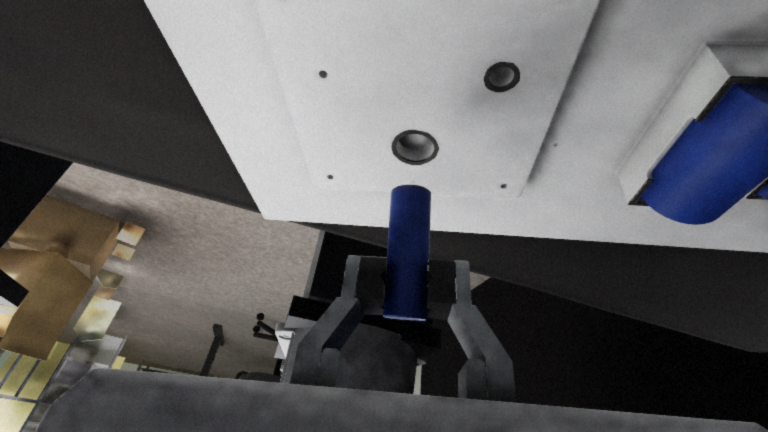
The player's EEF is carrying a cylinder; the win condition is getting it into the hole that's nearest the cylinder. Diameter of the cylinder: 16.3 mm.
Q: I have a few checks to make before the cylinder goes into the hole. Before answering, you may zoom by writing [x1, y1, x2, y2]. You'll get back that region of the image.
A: [280, 100, 570, 390]
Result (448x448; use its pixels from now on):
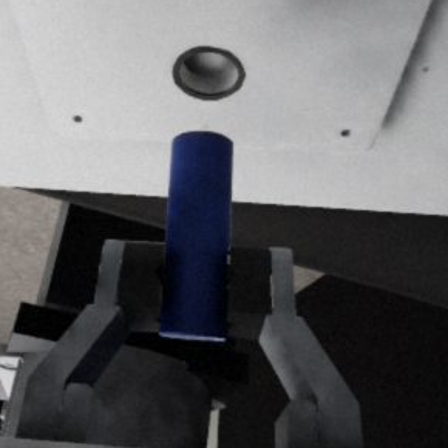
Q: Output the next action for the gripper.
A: Tilt the cylinder's tail end 2 degrees to the left and 17 degrees toward the viewer, pivoting on its leading end. Move the cylinder 5.0 mm away from the viewer. Then guide it straight in.
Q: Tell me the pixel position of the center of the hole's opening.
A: x=208, y=75
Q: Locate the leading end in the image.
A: x=202, y=142
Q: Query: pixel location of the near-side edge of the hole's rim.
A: x=210, y=52
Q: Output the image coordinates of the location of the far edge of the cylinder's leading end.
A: x=200, y=153
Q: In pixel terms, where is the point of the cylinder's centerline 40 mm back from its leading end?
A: x=195, y=295
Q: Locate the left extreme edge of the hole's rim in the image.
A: x=179, y=72
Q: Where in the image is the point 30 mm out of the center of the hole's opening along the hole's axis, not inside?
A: x=201, y=152
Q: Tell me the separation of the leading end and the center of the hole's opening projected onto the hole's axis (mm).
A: 30.7 mm
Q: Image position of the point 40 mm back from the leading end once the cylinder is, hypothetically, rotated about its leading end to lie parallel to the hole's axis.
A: x=189, y=280
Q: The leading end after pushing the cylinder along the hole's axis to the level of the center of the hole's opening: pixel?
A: x=209, y=62
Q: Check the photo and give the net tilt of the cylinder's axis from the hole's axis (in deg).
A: 17 degrees
